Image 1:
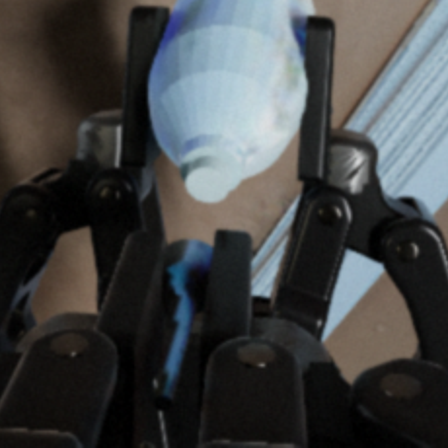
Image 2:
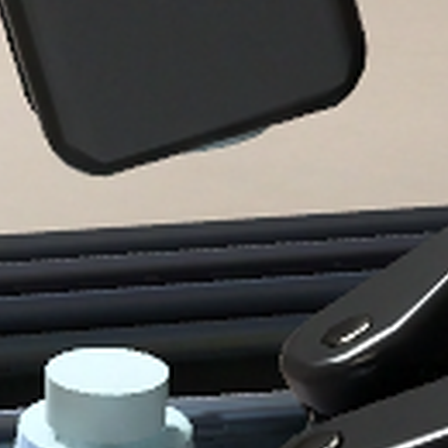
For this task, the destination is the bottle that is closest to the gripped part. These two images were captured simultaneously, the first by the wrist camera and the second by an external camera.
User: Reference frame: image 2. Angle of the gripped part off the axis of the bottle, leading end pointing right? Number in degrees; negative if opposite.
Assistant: +8
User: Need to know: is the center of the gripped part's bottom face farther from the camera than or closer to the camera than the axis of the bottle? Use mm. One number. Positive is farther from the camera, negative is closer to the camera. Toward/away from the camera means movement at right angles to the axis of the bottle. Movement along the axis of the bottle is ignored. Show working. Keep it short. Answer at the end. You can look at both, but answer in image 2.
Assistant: Image 2: leading end at (178,129), bottle at (107,370)
Image 1: leading end at (190,268), bottle at (207,185)
Let g be the gap along the axis, d the offset away from image 2's camera, and s the offset to the right in image 2
s ≈ 4.4 mm
In image 2 it looks 17.0 mm out along the axis: 0.93 g + 0.38 d - 0.01 s = 17.0
In image 1 it looks 0.2 mm across the axis (right is positive): 1.0 d + 0.08 s = 0.2
Solving: g = 18.4 mm, d = -0.2 mm
So: -0.2
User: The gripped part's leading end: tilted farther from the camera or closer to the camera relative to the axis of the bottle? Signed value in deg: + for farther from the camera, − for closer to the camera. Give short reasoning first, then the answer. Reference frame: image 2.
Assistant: If it were straight, the gripped part would be seen about 73° from end-on
It's seen about 74° from end-on
Its rear end leans 74 - 73 = 1° farther from the camera, so its leading end points closer to the camera
So: -1
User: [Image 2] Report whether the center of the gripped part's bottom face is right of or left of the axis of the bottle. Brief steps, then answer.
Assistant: Leading end at (178,129), bottle at (107,370)
Gap along the axis ≈ 18.5 mm
Pushed straight on, it lands at (167,373)
Its miss has a component of 60.2 px right
Scale that way ≈ 13.72 px/mm
Offset = 60.2 / 13.72 = 4.4 mm
So: Right
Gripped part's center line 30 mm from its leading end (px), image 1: (163,393)
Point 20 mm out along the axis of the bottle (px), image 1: (191,257)
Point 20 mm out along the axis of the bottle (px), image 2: (116,105)
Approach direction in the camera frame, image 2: [-0.02, 0.92, 0.40]
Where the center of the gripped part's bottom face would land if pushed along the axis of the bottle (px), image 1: (204,201)
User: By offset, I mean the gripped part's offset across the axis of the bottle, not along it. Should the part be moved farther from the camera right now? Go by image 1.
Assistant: No
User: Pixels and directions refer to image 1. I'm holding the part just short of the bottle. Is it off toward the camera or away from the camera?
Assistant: It's off away from the camera.
